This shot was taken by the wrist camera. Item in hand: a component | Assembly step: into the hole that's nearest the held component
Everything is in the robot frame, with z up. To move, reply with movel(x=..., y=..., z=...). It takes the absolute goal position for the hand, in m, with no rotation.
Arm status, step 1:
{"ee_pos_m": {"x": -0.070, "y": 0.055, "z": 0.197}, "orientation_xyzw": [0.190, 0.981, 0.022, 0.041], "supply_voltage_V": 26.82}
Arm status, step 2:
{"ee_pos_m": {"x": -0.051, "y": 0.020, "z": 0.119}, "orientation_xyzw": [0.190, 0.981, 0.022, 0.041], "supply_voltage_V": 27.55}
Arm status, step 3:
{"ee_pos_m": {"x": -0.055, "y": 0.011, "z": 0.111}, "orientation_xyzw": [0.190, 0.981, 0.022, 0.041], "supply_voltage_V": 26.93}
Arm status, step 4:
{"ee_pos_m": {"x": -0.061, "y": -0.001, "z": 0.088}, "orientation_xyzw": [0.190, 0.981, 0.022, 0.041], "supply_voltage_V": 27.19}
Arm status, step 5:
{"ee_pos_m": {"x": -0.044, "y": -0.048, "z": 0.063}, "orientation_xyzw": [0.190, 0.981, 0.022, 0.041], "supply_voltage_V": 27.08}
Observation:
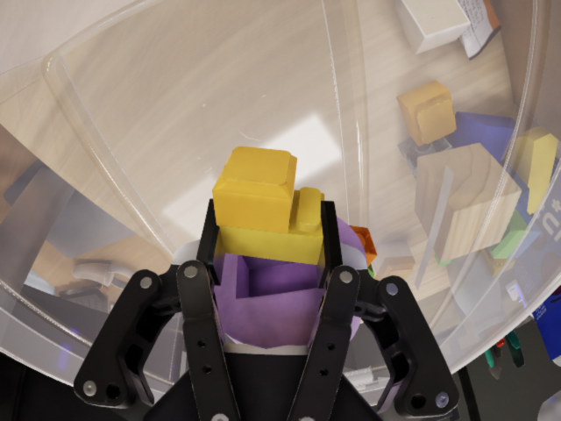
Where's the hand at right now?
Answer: {"x": -0.044, "y": -0.048, "z": 0.063}
